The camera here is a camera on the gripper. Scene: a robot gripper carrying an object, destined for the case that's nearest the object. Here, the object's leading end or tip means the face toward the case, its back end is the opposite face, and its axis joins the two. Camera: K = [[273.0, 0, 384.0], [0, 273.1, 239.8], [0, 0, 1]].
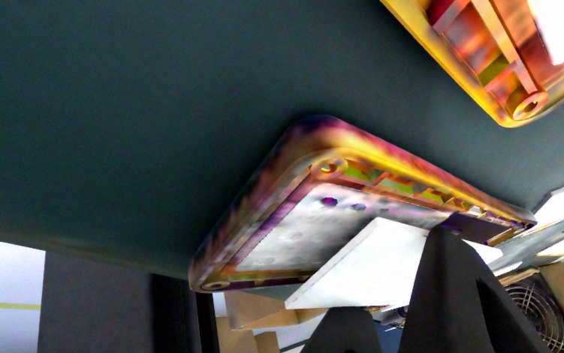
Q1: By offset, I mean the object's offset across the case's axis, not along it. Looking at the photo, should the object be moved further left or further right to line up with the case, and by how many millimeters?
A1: Further right, 8.1 mm
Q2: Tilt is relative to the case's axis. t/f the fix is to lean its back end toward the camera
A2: false
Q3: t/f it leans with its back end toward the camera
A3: true
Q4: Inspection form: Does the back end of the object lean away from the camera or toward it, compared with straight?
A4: The back end leans 9° toward the camera.
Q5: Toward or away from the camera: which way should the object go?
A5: Away from the camera
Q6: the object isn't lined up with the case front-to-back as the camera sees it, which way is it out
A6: forward, toward the camera
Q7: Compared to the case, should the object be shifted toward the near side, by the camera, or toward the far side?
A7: Toward the far side, 8.2 mm.
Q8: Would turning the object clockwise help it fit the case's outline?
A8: Yes.
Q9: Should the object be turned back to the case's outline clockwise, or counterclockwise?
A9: clockwise
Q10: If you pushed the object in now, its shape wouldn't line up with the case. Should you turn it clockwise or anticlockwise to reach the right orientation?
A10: Turn it clockwise.
